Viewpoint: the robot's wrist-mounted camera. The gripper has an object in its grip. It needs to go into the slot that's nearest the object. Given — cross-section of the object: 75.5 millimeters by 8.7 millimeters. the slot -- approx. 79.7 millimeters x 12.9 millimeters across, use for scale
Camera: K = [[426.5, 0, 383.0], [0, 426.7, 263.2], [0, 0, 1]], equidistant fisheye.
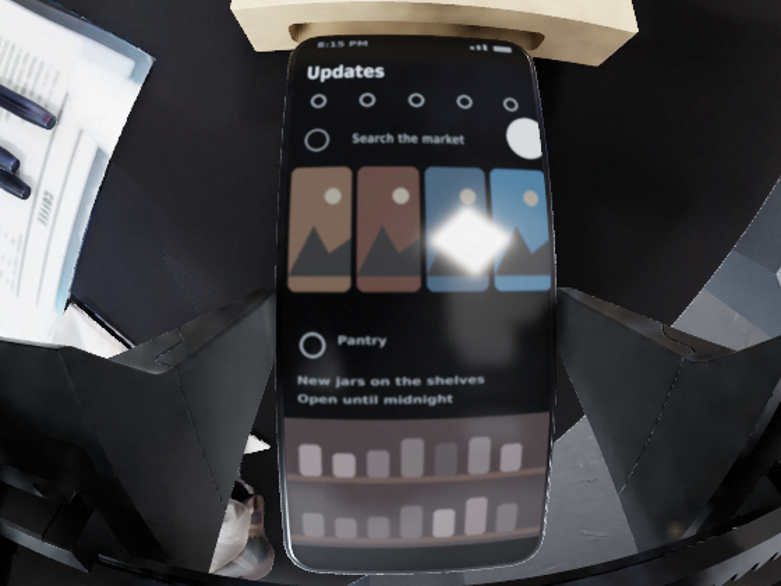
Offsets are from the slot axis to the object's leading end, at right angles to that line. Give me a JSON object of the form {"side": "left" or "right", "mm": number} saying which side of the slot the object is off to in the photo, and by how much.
{"side": "left", "mm": 2}
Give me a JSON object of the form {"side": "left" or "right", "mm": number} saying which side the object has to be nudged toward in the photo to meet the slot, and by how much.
{"side": "right", "mm": 2}
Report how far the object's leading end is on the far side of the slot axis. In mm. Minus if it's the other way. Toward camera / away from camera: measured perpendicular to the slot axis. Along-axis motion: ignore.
2
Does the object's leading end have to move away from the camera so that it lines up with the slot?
No
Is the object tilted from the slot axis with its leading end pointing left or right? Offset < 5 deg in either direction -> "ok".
ok
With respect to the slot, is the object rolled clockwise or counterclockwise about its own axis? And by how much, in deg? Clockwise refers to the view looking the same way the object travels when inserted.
1 deg counterclockwise
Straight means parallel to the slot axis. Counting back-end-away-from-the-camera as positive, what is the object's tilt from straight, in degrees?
-7 degrees
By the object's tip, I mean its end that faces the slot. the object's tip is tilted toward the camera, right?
no
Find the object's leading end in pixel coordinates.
(412,39)
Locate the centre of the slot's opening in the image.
(418,32)
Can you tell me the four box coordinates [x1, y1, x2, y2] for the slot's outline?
[285, 24, 548, 51]
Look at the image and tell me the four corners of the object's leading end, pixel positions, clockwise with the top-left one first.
(304,33), (519,38), (512,52), (308,48)
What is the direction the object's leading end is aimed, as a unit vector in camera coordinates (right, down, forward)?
[0.00, -0.99, 0.11]
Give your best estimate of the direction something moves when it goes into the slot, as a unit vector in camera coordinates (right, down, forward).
[0.00, -1.00, -0.02]
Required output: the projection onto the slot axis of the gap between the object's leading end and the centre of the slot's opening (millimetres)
1
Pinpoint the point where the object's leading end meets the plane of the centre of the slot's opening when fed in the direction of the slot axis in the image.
(412,35)
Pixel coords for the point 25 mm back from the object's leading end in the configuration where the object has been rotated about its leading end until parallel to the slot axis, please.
(414,112)
